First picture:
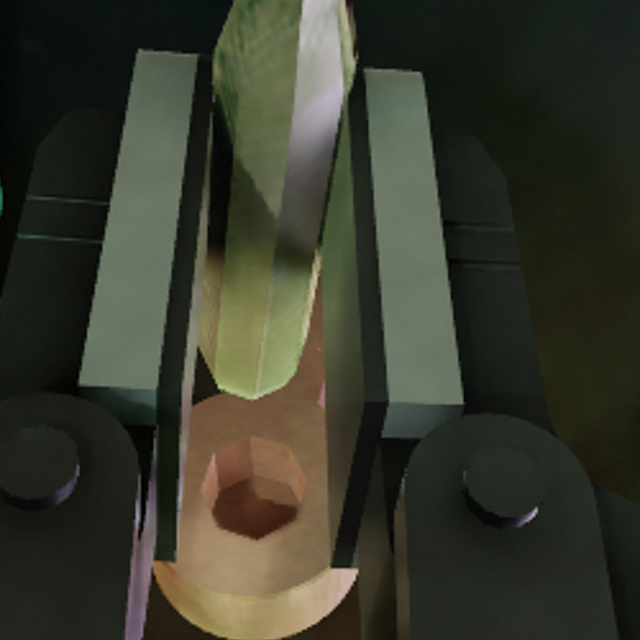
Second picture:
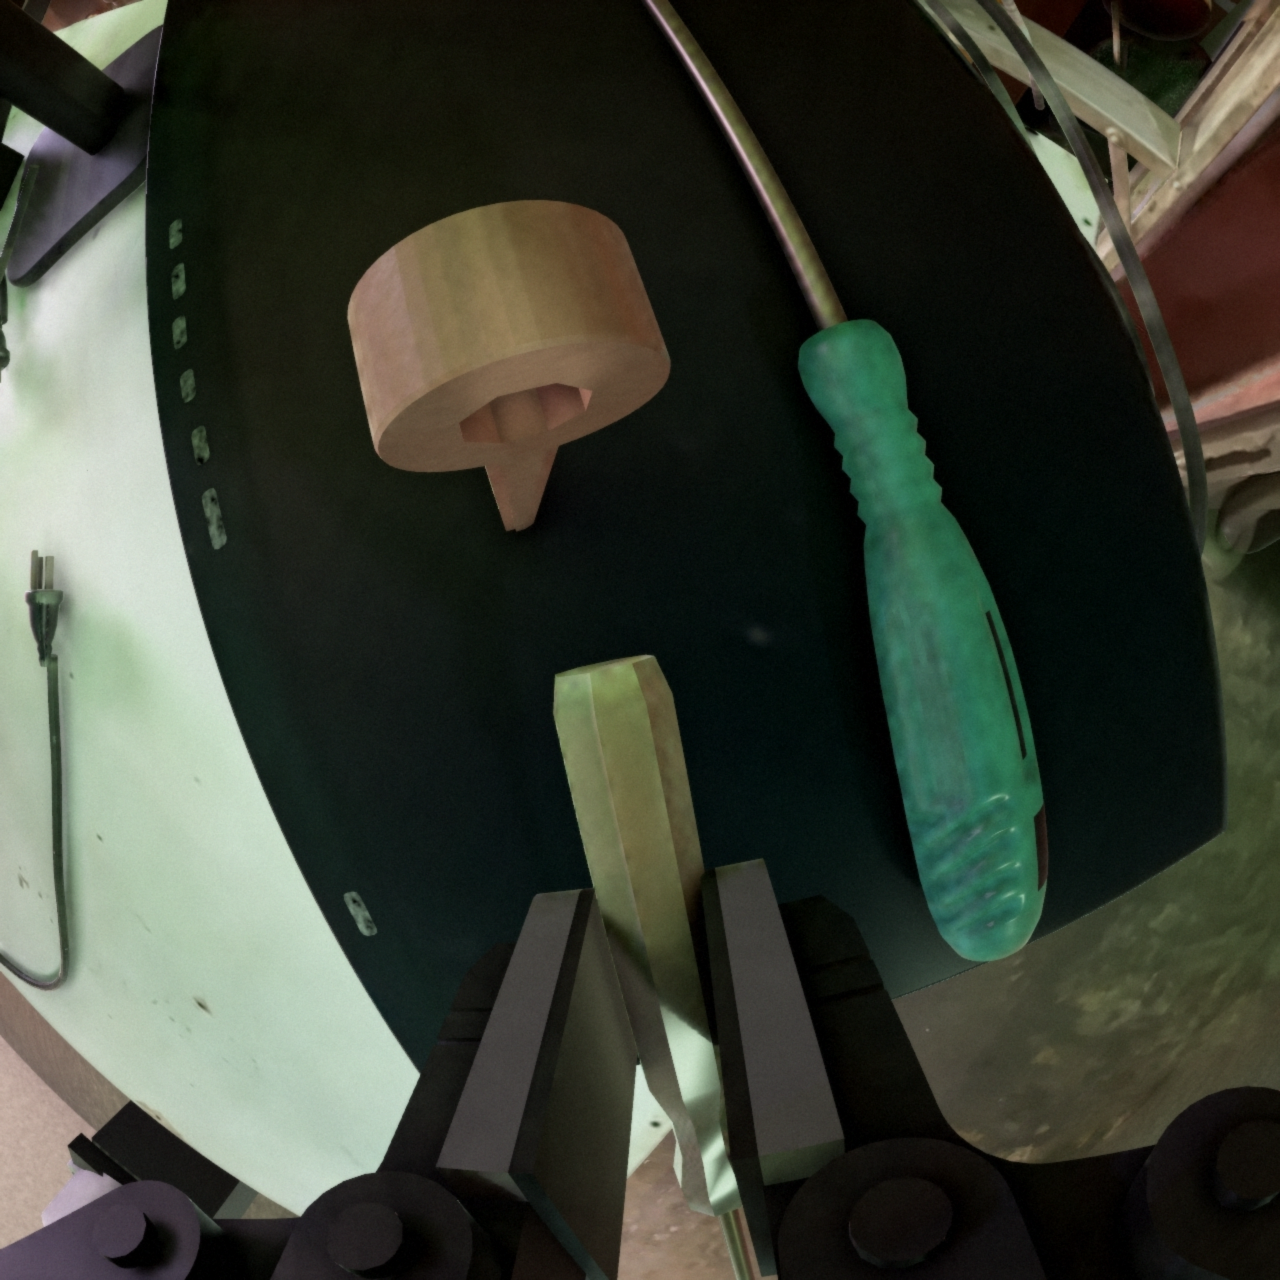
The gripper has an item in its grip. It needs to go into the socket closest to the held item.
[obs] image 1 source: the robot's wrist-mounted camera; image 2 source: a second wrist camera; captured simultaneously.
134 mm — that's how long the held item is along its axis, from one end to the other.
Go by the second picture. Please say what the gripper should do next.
Tilt the item's tail end 6° right, pivoting on its leading end. Shift the item 3.7 mm toward the camera. Then guide it straight in.
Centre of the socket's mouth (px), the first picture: (253, 486)
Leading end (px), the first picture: (249, 356)
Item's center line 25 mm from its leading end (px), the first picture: (263, 223)
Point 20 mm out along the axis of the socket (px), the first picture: (246, 405)
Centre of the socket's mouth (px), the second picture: (525, 415)
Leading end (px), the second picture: (603, 665)
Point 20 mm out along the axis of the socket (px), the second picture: (587, 622)
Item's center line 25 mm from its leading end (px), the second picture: (654, 901)
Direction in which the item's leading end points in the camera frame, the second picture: [-0.20, -0.98, -0.04]
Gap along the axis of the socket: 24.4 mm
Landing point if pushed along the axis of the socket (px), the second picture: (530, 426)
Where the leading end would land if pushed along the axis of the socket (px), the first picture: (257, 459)
